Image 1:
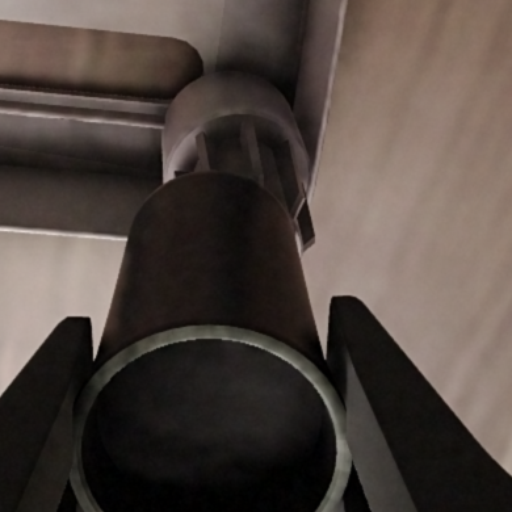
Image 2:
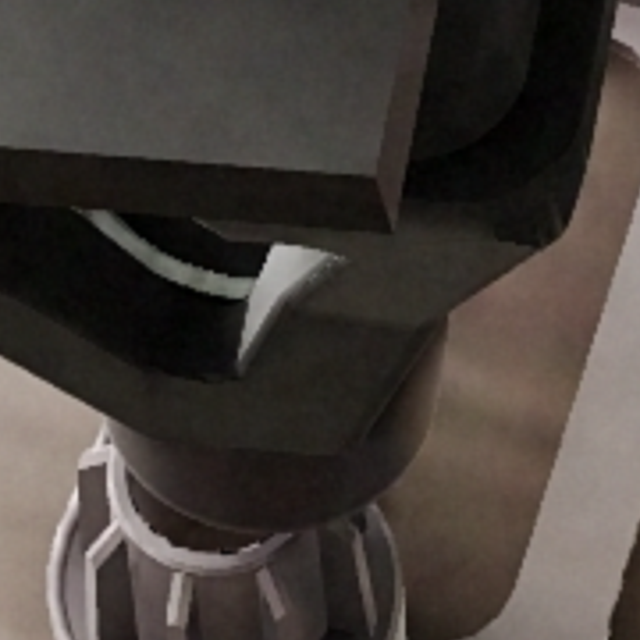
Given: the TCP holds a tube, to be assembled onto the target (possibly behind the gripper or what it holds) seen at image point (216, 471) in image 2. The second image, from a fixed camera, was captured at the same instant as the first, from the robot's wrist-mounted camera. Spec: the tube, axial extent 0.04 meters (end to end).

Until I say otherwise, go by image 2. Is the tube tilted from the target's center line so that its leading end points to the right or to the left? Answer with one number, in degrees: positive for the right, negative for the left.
-1
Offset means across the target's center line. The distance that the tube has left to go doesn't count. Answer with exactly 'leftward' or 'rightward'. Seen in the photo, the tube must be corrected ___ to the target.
leftward
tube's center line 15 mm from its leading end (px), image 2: (269, 286)
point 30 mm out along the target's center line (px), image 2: (205, 295)
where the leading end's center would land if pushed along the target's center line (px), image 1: (211, 236)
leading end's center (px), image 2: (268, 390)
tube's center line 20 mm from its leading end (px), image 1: (210, 329)
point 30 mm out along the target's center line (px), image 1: (282, 396)
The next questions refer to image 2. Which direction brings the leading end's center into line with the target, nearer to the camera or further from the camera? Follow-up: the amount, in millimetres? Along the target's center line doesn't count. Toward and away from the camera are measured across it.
5 mm nearer
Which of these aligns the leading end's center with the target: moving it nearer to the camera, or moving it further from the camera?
nearer
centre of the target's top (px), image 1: (251, 252)
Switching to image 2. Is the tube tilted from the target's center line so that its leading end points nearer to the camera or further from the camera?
nearer
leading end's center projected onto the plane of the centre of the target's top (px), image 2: (269, 398)
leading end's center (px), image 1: (211, 242)
